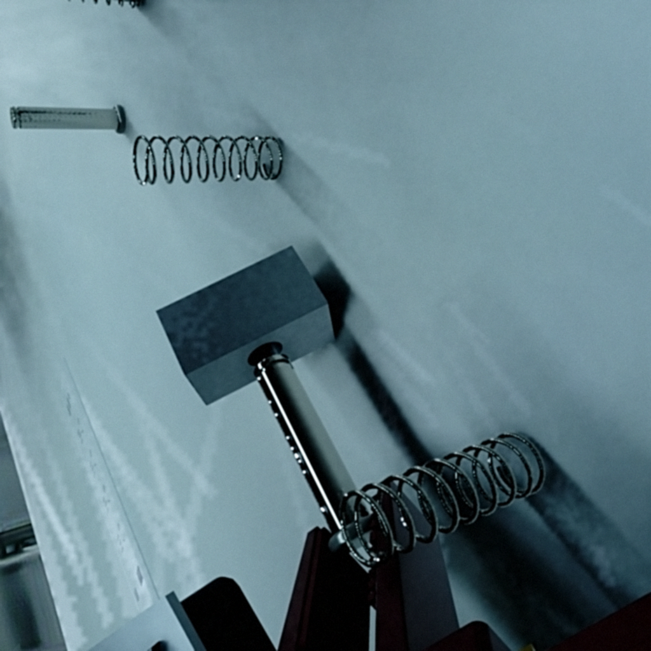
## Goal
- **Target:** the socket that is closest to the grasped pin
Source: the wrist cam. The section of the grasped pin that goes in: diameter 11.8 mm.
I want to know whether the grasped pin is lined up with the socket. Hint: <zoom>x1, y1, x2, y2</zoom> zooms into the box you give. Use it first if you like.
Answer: <zoom>160, 270, 400, 510</zoom>
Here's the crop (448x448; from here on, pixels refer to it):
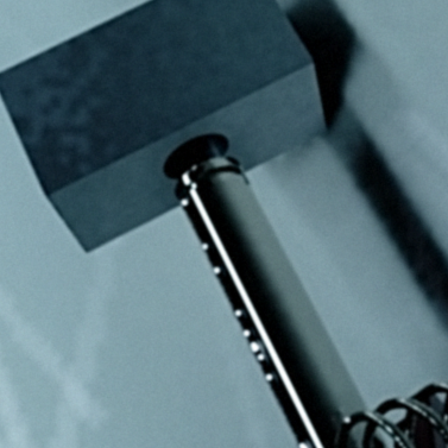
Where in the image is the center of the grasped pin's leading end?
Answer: [206, 177]
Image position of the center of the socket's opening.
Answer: [196, 156]
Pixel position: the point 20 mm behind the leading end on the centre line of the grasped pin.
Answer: [257, 277]
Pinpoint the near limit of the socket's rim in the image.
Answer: [188, 141]
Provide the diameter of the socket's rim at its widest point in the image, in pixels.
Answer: 72
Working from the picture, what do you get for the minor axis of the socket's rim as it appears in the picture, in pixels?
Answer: 35
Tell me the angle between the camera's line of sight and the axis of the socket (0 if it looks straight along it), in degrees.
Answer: 61
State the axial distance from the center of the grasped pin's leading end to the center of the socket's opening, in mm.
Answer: 7
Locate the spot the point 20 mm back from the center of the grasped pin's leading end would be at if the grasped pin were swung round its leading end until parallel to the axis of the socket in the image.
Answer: [259, 275]
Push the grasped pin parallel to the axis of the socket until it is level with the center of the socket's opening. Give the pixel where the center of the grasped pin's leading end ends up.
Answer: [188, 143]
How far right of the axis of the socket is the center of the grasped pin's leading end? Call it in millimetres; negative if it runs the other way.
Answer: 0
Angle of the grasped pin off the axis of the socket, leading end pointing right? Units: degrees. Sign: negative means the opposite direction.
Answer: 1
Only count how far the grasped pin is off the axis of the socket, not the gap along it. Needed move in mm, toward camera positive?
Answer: -5 mm
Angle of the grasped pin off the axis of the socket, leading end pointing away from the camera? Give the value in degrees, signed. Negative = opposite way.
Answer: 0
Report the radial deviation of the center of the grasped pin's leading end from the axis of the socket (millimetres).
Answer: 5
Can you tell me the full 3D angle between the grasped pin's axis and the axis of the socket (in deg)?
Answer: 1
